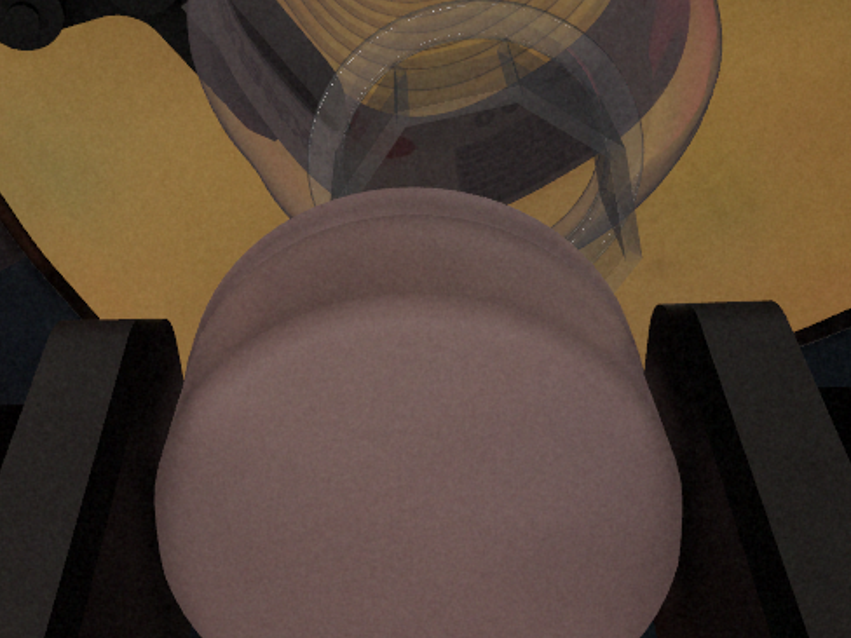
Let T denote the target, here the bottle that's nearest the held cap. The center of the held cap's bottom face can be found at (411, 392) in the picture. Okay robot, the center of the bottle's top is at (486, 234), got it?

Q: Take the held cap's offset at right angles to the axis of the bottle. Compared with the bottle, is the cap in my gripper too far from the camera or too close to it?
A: It's too far from the camera.
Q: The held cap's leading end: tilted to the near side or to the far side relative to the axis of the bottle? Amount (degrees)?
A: 1.7° to the far side
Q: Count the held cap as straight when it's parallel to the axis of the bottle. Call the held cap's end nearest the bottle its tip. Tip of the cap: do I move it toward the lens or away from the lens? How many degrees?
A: Toward the lens, 1.7°
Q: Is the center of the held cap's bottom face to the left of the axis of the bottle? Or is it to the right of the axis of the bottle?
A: left
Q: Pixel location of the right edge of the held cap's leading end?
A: (637, 375)
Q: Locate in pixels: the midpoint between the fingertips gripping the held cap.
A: (413, 482)
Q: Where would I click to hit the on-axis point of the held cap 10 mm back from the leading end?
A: (413, 474)
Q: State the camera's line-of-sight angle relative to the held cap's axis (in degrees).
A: 31.5
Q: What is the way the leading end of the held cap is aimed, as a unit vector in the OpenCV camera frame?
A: [0.06, -0.39, 0.92]
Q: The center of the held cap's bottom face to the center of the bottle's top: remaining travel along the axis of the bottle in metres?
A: 0.0185 m
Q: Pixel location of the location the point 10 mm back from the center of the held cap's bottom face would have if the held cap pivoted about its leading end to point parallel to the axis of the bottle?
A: (413, 478)
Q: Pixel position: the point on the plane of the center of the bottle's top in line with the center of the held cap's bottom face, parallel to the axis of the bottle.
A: (407, 273)
